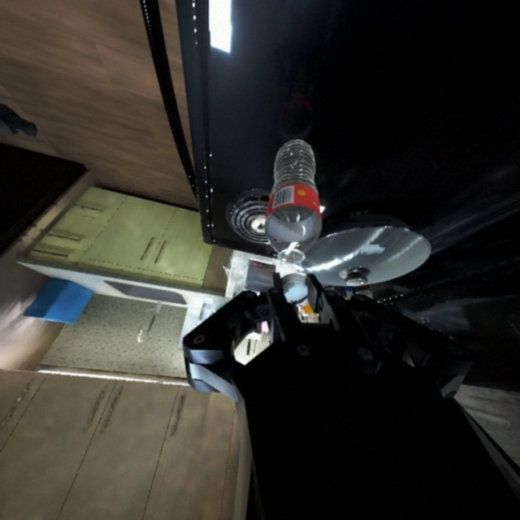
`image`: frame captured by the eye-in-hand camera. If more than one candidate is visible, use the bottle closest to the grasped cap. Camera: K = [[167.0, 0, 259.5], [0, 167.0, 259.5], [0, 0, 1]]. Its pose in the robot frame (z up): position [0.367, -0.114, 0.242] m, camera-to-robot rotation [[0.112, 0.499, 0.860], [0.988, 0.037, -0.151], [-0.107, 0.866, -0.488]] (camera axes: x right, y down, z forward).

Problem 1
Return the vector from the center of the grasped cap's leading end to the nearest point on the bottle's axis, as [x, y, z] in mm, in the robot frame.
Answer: [-2.1, -2.2, 0.0]

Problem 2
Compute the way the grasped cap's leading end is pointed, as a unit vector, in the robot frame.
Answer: [0.36, -0.12, -0.93]

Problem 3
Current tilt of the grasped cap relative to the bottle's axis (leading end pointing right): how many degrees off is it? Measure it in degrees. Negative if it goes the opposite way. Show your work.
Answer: Leading end at (292, 283)
10 mm back along its center line: (293, 291)
If it were straight, that would be at (292, 293)
The difference has a component of 1.5 px right
At about 1.08 px/mm, that's 1.5 / 1.08 = 1.4 mm
Its back end leans asin(1.4 / 10) = 8° that way, so its leading end points left
So: -8

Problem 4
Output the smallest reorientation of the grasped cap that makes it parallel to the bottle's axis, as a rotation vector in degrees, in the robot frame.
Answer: [7, 21, 0]

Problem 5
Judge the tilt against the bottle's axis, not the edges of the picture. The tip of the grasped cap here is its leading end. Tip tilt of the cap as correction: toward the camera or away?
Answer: As correction, the tip should be tilted 21° toward the camera.

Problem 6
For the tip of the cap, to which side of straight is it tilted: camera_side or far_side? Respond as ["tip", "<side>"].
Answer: ["tip", "far_side"]

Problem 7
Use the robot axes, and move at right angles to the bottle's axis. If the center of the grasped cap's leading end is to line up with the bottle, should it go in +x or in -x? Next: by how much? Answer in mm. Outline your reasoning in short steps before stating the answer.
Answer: Move right ≈ -2.1 mm, along [-0.04, 1.00, 0.00]
Move away from the camera ≈ -2.2 mm, along [1.00, 0.04, 0.00]
x: -2.1 × -0.04 + -2.2 × 1.0 = -2.1 mm
So: -x, 2.1 mm
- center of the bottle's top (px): (290, 265)
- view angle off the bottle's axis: 62°
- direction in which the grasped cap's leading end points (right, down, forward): [0.02, -0.63, 0.78]
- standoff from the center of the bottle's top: 18.7 mm
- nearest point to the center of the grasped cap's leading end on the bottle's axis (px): (290, 282)
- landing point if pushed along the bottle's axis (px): (292, 266)
